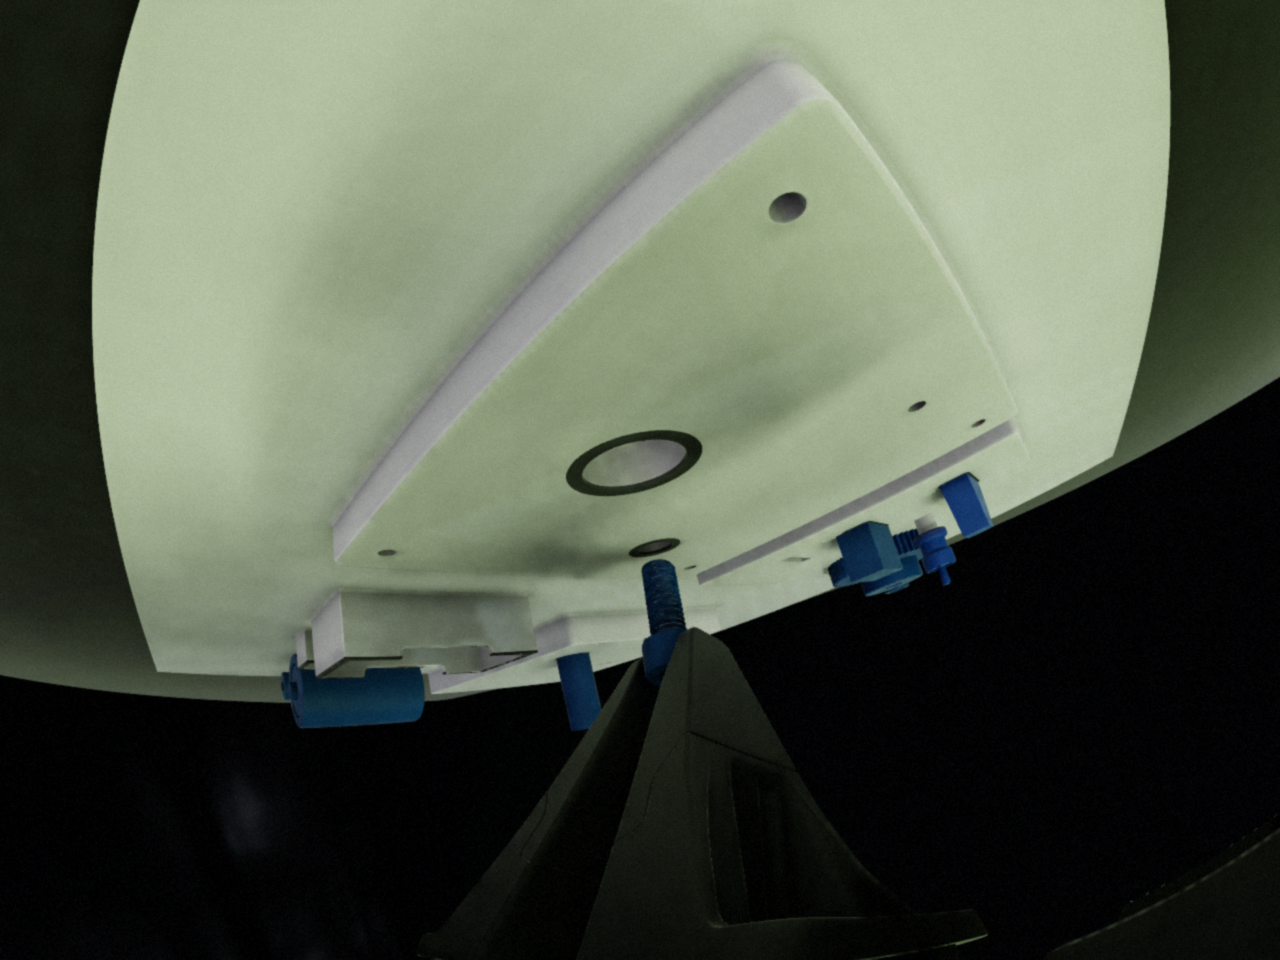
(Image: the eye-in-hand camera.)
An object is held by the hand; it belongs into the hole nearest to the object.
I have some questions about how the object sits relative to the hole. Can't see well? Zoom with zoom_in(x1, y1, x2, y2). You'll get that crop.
zoom_in(560, 510, 750, 700)
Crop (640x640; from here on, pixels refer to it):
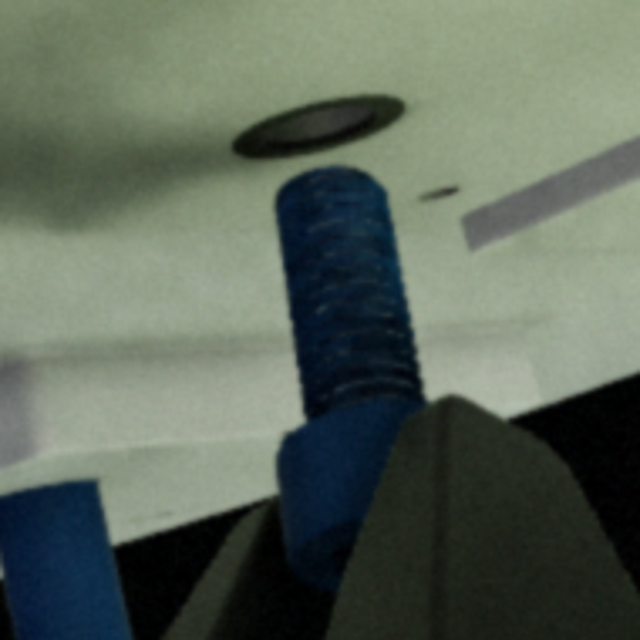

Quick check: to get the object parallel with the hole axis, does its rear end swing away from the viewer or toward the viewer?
Away

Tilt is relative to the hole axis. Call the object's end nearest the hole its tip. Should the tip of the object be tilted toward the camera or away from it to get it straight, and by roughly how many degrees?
Toward the camera, 22°
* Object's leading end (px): [330, 198]
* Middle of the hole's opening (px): [319, 128]
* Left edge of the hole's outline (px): [258, 143]
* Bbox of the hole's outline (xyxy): [258, 106, 378, 149]
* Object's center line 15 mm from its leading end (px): [360, 377]
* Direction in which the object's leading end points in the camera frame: [-0.11, -0.70, 0.71]
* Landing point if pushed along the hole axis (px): [313, 130]
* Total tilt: 23 deg
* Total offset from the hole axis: 0.5 mm
